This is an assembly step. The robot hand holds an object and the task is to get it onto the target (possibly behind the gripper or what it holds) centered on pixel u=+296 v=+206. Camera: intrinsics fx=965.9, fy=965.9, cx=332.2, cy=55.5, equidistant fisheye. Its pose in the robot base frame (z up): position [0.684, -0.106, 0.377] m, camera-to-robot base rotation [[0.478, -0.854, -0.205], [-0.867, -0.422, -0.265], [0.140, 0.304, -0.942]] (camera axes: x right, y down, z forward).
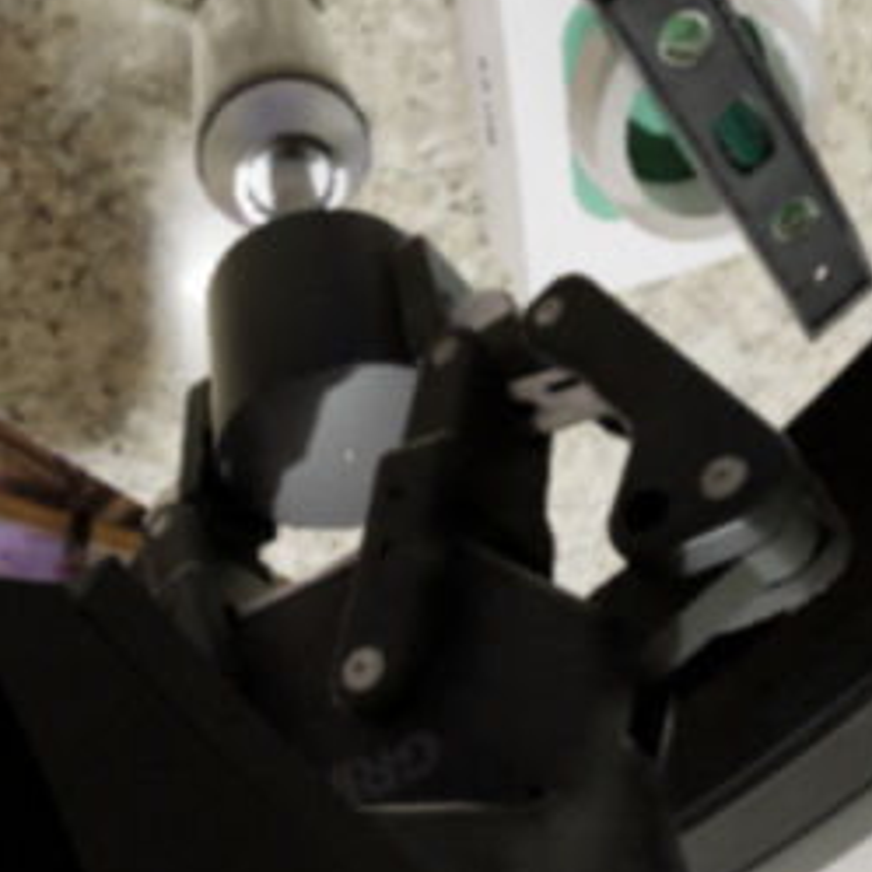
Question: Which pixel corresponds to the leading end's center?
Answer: (318, 298)

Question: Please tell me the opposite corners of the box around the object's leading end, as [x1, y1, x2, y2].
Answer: [205, 206, 429, 378]

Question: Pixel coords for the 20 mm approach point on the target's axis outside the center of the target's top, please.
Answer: (305, 244)

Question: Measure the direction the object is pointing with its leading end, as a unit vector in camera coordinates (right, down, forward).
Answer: [-0.14, -0.44, 0.89]

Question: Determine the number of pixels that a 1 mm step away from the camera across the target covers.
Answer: 3.5

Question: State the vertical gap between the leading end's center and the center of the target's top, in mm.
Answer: 33.6

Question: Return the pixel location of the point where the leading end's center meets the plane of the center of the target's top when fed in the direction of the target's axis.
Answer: (301, 229)

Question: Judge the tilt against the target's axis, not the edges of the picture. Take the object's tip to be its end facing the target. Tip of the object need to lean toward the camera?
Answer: No

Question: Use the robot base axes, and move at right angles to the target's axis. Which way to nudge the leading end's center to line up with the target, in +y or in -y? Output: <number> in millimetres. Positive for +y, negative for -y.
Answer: 4.4

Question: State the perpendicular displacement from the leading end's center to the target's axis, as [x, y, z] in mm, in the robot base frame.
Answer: [5.3, 4.4, 0.0]

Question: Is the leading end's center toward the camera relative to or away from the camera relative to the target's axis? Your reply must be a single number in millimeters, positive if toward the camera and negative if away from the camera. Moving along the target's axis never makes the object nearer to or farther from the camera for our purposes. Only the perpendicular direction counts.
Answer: -6.8

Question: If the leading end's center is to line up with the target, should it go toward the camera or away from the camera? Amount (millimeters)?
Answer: 6.8 mm toward

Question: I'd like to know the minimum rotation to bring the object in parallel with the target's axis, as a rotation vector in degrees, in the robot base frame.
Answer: [-4, 7, 0]
